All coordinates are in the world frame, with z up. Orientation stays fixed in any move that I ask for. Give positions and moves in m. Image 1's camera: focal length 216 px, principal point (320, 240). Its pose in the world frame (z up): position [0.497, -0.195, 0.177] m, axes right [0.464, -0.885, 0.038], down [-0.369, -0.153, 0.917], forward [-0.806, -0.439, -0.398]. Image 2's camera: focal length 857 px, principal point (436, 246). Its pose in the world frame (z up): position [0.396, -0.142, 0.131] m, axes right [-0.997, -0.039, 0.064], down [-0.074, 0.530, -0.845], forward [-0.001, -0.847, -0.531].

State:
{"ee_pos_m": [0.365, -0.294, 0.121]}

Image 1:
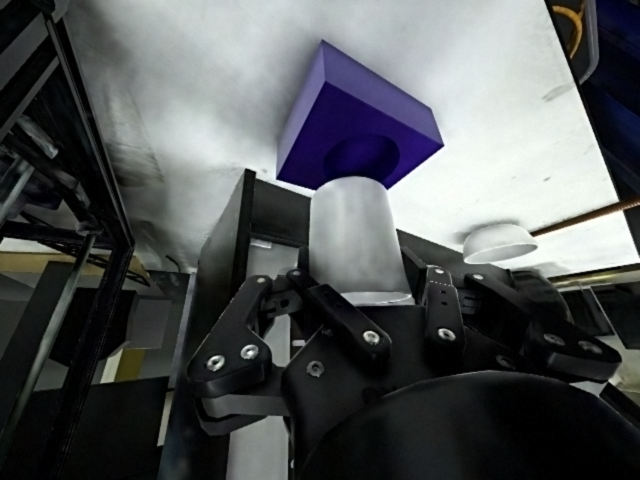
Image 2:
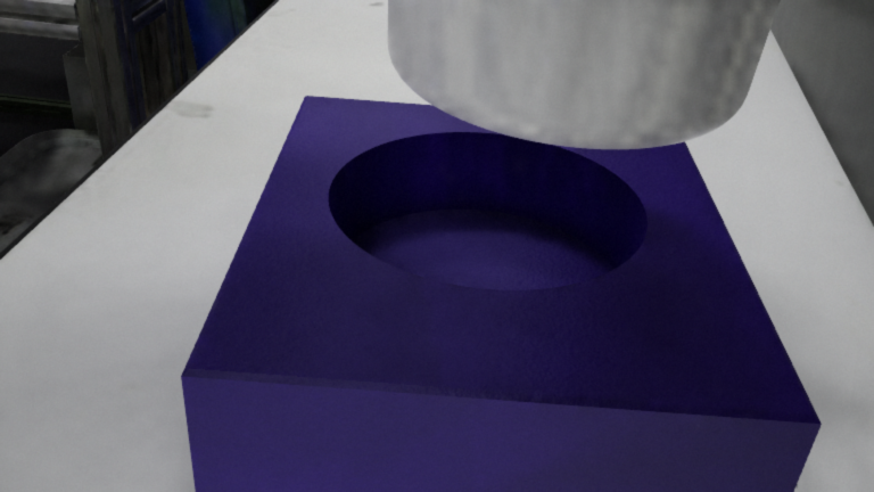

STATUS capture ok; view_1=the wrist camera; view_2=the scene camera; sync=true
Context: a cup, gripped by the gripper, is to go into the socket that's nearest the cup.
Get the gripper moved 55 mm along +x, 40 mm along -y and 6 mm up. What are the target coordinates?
[0.420, -0.334, 0.127]
